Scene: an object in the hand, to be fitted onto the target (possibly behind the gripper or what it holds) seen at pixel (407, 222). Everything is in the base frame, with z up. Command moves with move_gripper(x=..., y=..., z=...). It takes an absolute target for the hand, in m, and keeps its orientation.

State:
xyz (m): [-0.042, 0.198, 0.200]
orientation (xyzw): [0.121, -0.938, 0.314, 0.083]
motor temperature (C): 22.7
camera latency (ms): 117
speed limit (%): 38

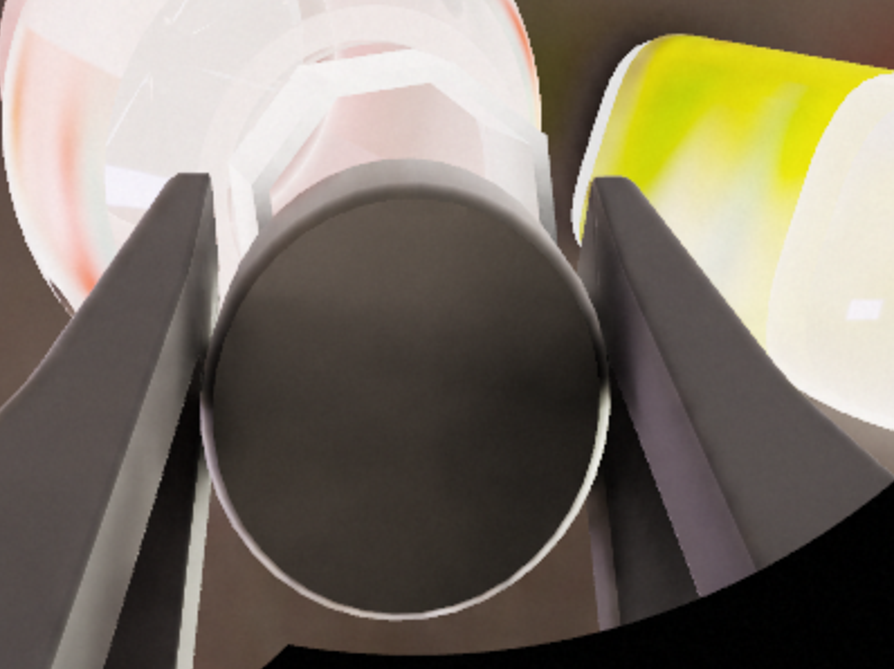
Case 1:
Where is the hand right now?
[-0.042, 0.198, 0.200]
